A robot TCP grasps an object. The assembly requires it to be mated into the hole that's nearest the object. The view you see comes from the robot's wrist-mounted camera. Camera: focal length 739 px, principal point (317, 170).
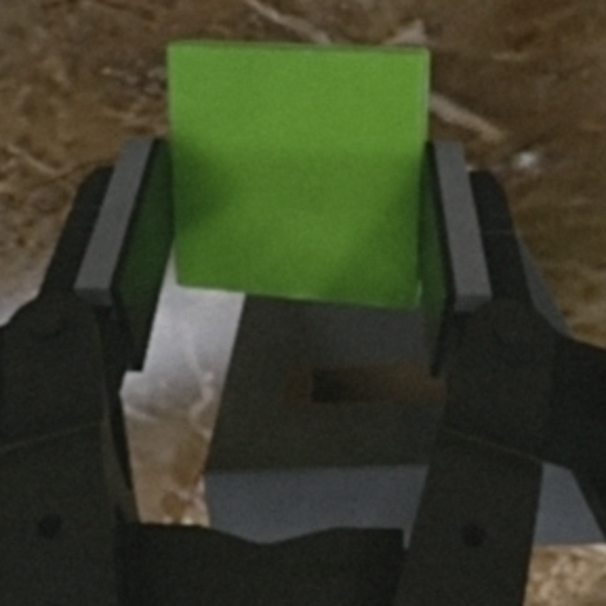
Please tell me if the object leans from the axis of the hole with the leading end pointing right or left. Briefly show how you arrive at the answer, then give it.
Leading end at (297, 290)
30 mm back along its center line: (298, 143)
If it were straight, that would be at (286, 147)
The difference has a component of 11.2 px right
At about 5.3 px/mm, that's 11.2 / 5.3 = 2.1 mm
Its tail end leans asin(2.1 / 30) = 4° that way, so its leading end points left
So: Left
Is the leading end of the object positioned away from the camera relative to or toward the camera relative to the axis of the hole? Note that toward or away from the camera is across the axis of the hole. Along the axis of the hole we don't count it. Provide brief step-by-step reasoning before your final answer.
Leading end at (297, 290), hole at (428, 381)
Gap along the axis ≈ 24.9 mm
Pushed straight in, it lands at (305, 394)
Its miss has a component of 9.5 px toward the camera
Scale that way ≈ 2.91 px/mm
Offset = 9.5 / 2.91 = 3.3 mm
So: Toward
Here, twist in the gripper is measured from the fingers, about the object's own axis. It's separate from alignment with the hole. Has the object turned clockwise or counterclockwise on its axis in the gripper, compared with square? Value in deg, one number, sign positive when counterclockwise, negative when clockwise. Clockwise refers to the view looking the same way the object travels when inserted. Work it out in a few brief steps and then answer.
Across its leading end, its midline runs from (183, 279) to (419, 302)
Square in the fingers, that would run from (176, 287) to (418, 292)
So it's rolled about 11° clockwise
So: -11
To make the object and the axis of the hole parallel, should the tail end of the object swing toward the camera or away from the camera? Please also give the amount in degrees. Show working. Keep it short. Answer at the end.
If it were straight, the object would be seen about 61° from end-on
It's seen about 67° from end-on
Its tail end leans 67 - 61 = 6° away from the camera, so its leading end points toward the camera
So: 6° toward
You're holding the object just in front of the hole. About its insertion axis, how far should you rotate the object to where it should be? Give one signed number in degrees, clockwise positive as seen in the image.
-10°
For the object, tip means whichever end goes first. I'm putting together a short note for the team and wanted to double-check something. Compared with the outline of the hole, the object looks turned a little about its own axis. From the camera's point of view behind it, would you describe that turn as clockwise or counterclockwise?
Clockwise
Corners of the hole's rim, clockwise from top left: (310, 369), (541, 360), (556, 394), (309, 403)
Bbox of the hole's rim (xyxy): [309, 360, 556, 403]
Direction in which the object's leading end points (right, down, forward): [-0.01, 0.97, 0.24]
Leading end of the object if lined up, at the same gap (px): (427, 277)
